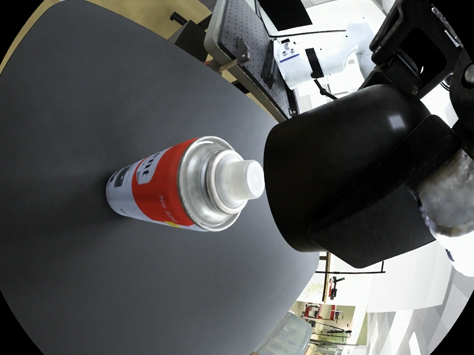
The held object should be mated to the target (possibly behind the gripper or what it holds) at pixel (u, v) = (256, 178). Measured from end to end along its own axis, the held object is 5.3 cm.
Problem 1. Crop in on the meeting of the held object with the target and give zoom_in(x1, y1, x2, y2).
zoom_in(180, 90, 400, 310)
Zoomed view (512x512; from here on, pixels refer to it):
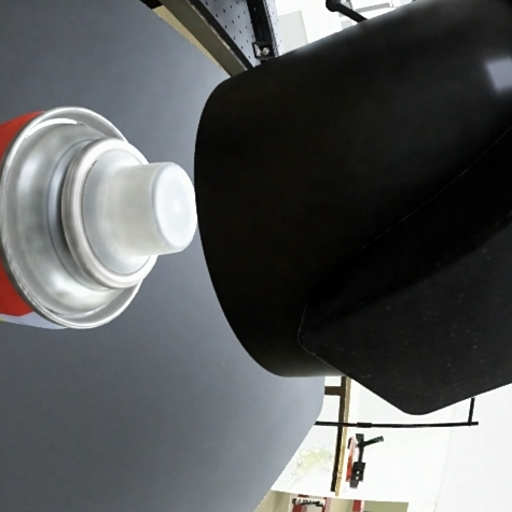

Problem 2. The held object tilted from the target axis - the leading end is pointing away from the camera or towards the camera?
Away

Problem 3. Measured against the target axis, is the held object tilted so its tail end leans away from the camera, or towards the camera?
Towards

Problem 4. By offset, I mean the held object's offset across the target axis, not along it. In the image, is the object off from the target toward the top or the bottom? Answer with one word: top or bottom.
bottom

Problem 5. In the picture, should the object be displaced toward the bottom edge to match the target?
No

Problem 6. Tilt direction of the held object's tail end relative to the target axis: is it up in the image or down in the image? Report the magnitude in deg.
7° up

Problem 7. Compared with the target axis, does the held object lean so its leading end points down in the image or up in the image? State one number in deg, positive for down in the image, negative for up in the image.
7
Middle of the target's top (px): (178, 206)
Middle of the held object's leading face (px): (288, 221)
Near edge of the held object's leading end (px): (199, 240)
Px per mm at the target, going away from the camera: 2.6
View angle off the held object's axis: 65°
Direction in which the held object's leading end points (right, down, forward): [-0.68, 0.21, 0.70]
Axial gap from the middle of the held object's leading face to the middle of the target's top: 21.3 mm
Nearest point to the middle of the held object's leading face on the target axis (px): (285, 194)
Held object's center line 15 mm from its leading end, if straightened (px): (374, 213)
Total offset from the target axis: 4.5 mm
